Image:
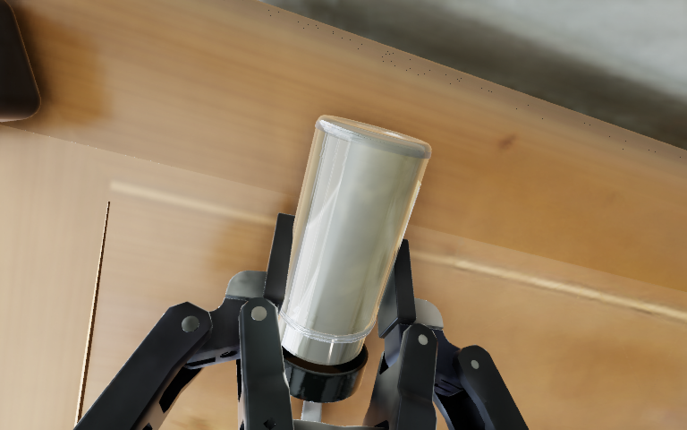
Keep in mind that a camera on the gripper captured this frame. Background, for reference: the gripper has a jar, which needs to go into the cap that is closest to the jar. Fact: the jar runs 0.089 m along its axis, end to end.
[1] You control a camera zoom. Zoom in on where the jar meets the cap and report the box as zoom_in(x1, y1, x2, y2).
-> zoom_in(130, 40, 520, 430)
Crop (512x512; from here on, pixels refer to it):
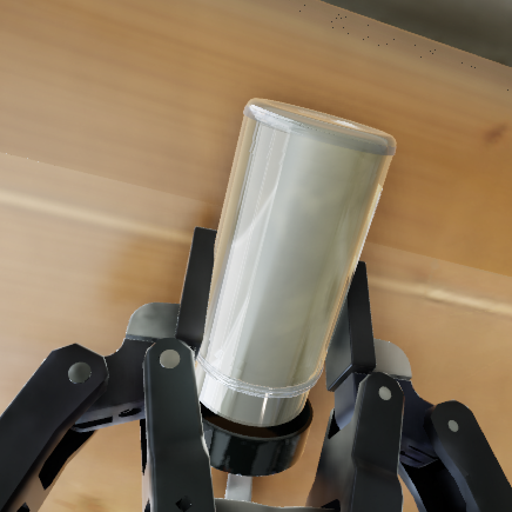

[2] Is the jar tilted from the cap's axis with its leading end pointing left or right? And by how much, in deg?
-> 2° left

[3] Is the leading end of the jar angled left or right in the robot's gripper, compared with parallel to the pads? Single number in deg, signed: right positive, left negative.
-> 0

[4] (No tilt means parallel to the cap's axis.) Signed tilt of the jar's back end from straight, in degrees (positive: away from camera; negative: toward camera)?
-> -8°
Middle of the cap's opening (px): (248, 396)
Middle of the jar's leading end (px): (248, 382)
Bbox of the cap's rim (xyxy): [184, 363, 310, 438]
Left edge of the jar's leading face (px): (191, 366)
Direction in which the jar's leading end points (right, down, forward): [-0.25, 0.92, 0.30]
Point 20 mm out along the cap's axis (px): (261, 341)
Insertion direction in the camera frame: [-0.23, 0.96, 0.17]
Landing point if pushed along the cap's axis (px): (245, 395)
